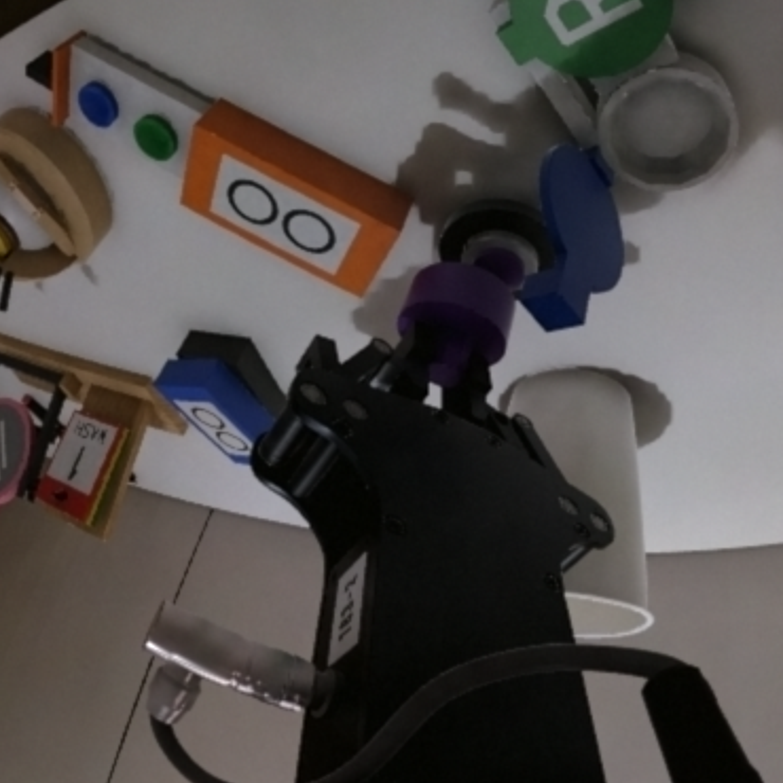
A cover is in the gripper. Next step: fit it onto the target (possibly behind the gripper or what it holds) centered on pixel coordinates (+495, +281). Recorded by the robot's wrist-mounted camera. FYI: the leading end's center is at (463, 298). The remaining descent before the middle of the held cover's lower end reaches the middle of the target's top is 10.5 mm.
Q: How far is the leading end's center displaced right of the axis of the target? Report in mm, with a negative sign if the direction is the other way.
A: -10.0

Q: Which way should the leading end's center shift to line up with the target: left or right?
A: Right

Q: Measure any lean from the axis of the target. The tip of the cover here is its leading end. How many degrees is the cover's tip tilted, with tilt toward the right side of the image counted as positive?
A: 2.6°

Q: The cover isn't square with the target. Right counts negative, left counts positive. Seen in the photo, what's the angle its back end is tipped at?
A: 2.6°
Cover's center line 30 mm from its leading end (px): (441, 367)
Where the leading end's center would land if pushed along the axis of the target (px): (468, 277)
